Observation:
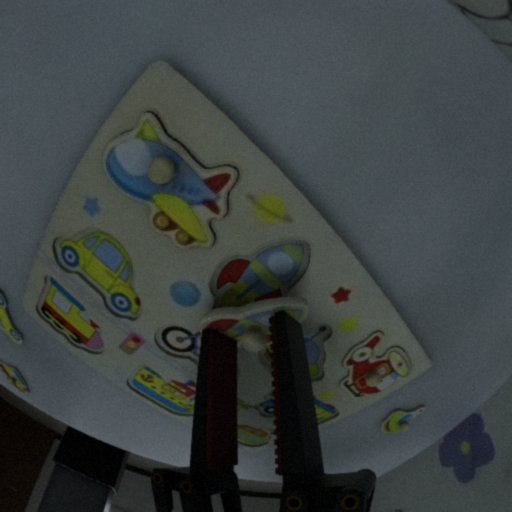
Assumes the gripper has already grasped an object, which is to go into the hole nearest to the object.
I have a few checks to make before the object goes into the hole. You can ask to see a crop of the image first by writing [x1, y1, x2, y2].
[160, 200, 370, 410]
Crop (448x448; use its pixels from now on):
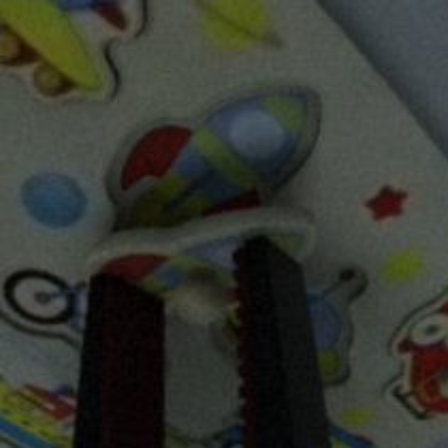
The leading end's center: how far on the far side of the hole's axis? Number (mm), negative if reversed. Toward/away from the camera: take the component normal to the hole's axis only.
12.0
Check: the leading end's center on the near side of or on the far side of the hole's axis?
Far side
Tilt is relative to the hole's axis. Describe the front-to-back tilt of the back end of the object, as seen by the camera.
Leaning away from the camera
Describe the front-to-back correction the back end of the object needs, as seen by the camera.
Leaning toward the camera
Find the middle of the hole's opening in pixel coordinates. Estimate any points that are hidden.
(209, 179)
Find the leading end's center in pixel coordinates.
(192, 261)
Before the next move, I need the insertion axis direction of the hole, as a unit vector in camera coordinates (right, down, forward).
[0.02, -0.44, 0.90]
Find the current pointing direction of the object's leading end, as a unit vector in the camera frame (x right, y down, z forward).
[0.00, -0.78, 0.63]
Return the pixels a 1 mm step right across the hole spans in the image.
3.7
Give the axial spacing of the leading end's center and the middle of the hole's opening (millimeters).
20.0 mm
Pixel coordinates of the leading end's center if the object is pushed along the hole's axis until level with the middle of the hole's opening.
(194, 215)
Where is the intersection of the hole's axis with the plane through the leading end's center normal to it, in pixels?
(208, 224)
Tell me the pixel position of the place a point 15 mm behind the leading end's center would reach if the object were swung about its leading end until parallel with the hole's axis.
(190, 304)
